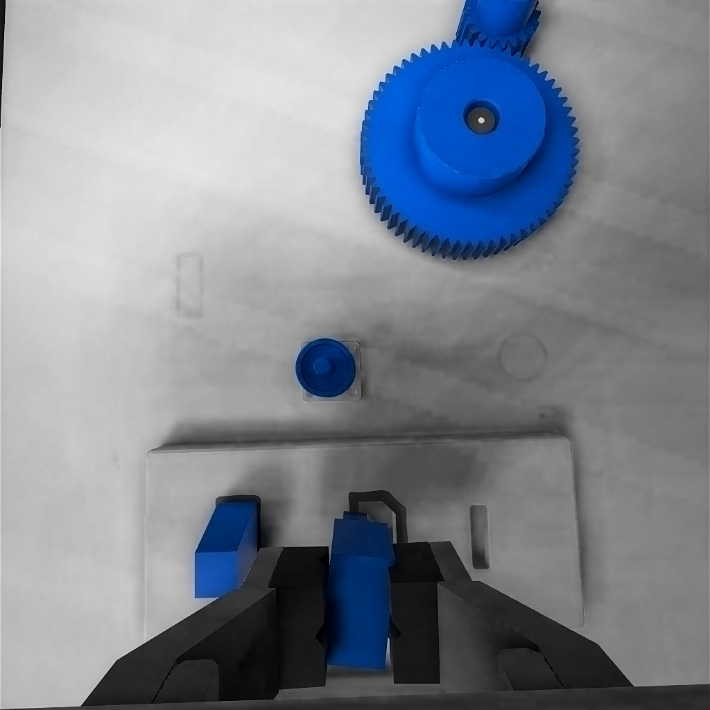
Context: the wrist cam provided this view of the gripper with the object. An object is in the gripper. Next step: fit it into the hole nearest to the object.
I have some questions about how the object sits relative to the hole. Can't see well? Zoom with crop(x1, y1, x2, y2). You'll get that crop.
crop(280, 480, 450, 650)
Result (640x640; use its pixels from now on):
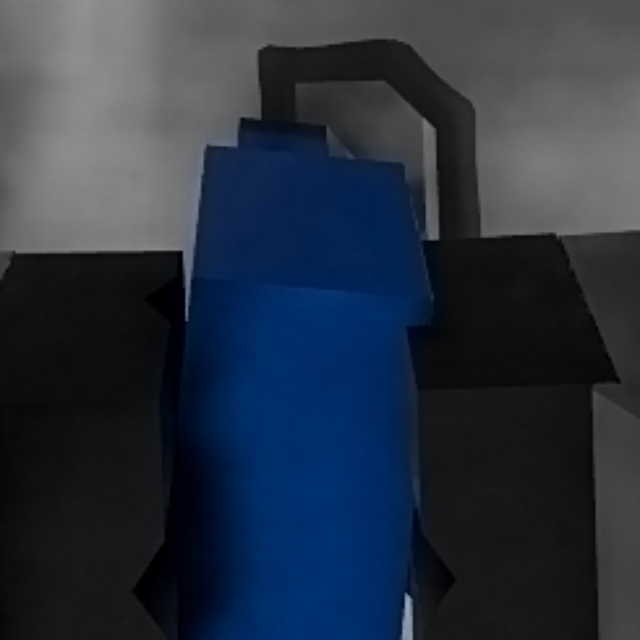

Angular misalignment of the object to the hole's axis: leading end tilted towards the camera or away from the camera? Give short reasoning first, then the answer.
If it were straight, the object would be seen about 22° from end-on
It's seen about 26° from end-on
Its rear end leans 26 - 22 = 4° away from the camera, so its leading end points towards the camera
=> towards
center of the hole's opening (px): [369, 215]
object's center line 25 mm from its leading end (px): [292, 483]
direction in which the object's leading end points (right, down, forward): [-0.01, 0.01, 1.00]
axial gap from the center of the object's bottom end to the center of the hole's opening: 3.1 mm
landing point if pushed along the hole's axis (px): [286, 224]
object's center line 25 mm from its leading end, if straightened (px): [290, 452]
